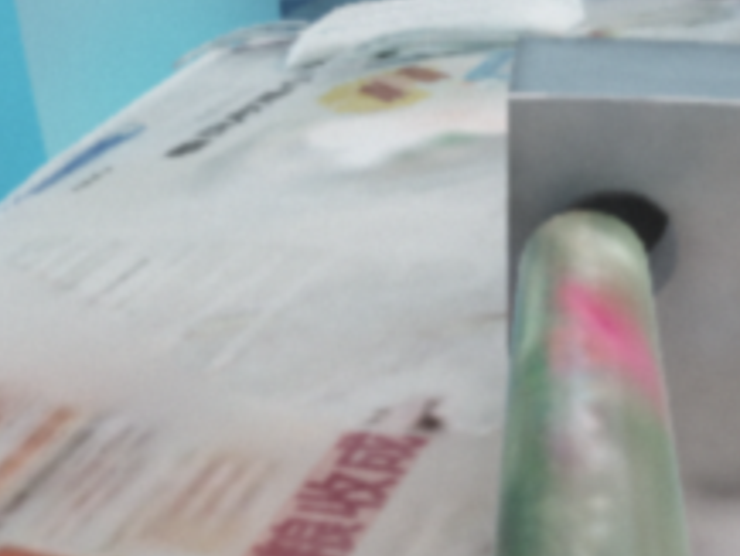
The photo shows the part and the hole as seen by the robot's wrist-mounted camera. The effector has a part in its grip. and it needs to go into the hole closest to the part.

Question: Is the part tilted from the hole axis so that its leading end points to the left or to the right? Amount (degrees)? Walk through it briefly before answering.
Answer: Leading end at (583, 268)
50 mm back along its center line: (586, 413)
If it were straight, that would be at (591, 429)
The difference has a component of 3.7 px to the left
At about 7.51 px/mm, that's 3.7 / 7.51 = 0.5 mm
Its rear end leans asin(0.5 / 50) = 1° that way, so its leading end points to the right
So: Right, 1°
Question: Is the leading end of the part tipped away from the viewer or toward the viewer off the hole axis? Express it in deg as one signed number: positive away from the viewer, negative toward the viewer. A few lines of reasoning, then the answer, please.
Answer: If it were straight, the part would be seen about 25° from end-on
It's seen about 22° from end-on
Its rear end leans 25 - 22 = 3° toward the viewer, so its leading end points away from the viewer
So: 3
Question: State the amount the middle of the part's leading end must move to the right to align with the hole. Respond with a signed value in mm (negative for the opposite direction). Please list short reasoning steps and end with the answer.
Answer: Leading end at (583, 268), hole at (612, 251)
Gap along the axis ≈ 5.9 mm
Pushed straight in, it lands at (583, 254)
Its miss has a component of 29.1 px to the left
Scale that way ≈ 5.66 px/mm
Offset = 29.1 / 5.66 = 5.1 mm
So: 5.1
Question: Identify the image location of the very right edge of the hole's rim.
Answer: (679, 246)
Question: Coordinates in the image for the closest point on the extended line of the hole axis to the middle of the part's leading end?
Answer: (613, 265)
